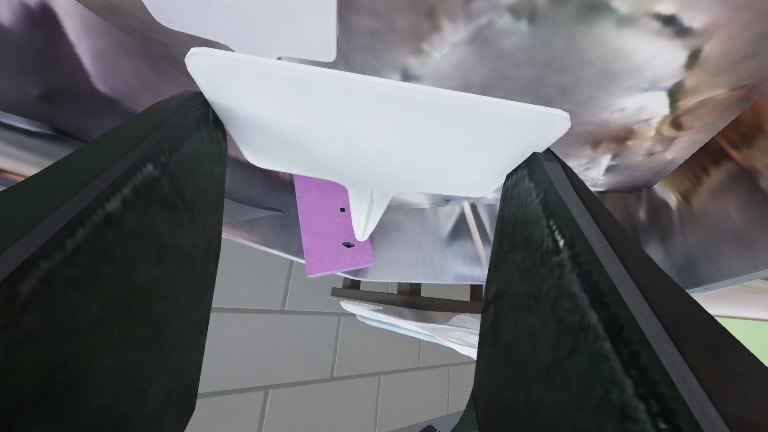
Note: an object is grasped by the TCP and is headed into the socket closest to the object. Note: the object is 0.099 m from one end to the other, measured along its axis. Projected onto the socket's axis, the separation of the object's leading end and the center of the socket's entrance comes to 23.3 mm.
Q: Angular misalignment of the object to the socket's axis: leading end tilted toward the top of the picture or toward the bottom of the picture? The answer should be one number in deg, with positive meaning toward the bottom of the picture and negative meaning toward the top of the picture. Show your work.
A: Leading end at (360, 240)
50 mm back along its center line: (368, 202)
If it were straight, that would be at (366, 213)
The difference has a component of 11.3 px toward the top of the picture
At about 3.02 px/mm, that's 11.3 / 3.02 = 3.7 mm
Its rear end leans asin(3.7 / 50) = 4° that way, so its leading end points toward the bottom of the picture
Final answer: 4

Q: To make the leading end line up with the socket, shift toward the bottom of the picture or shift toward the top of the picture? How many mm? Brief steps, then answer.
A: Leading end at (360, 240), socket at (348, 244)
Gap along the axis ≈ 23.3 mm
Pushed straight in, it lands at (359, 246)
Its miss has a component of 2.2 px toward the bottom of the picture
Scale that way ≈ 1.73 px/mm
Offset = 2.2 / 1.73 = 1.3 mm
Final answer: up, 1.3 mm

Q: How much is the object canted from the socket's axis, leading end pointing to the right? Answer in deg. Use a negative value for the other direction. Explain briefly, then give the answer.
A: Leading end at (360, 240)
50 mm back along its center line: (368, 202)
If it were straight, that would be at (366, 213)
The difference has a component of 1.7 px to the right
At about 3.15 px/mm, that's 1.7 / 3.15 = 0.5 mm
Its rear end leans asin(0.5 / 50) = 1° that way, so its leading end points to the left
Final answer: -1
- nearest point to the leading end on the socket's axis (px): (348, 237)
